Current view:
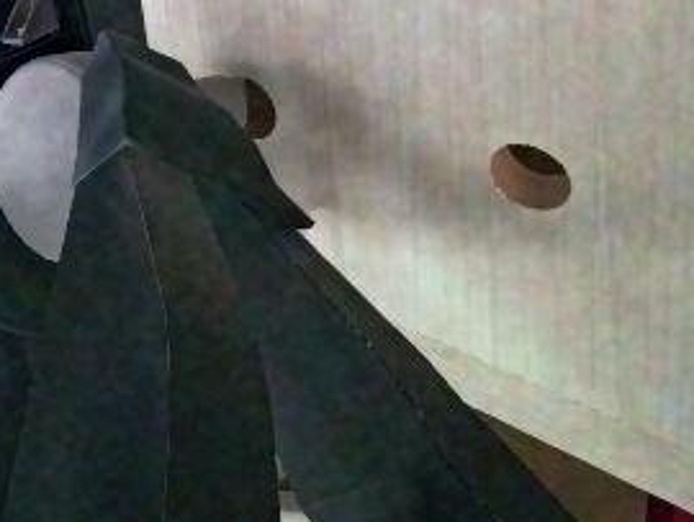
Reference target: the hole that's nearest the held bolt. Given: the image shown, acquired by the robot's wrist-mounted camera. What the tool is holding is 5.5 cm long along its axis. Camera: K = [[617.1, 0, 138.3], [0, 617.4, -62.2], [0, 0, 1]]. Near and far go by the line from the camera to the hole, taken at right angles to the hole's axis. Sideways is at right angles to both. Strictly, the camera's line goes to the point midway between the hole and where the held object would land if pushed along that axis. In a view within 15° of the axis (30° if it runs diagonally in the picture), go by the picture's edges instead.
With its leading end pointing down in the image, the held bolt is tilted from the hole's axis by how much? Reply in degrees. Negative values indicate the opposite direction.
+11
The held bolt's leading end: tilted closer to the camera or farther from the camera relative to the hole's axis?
Farther
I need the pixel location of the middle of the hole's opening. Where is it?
(246, 107)
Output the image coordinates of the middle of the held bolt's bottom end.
(221, 105)
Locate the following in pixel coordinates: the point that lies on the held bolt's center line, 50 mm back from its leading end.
(67, 152)
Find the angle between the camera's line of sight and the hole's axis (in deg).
43°
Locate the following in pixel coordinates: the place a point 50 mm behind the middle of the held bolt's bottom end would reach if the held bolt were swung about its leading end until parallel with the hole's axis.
(63, 227)
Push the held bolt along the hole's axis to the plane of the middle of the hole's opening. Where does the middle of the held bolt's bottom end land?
(236, 94)
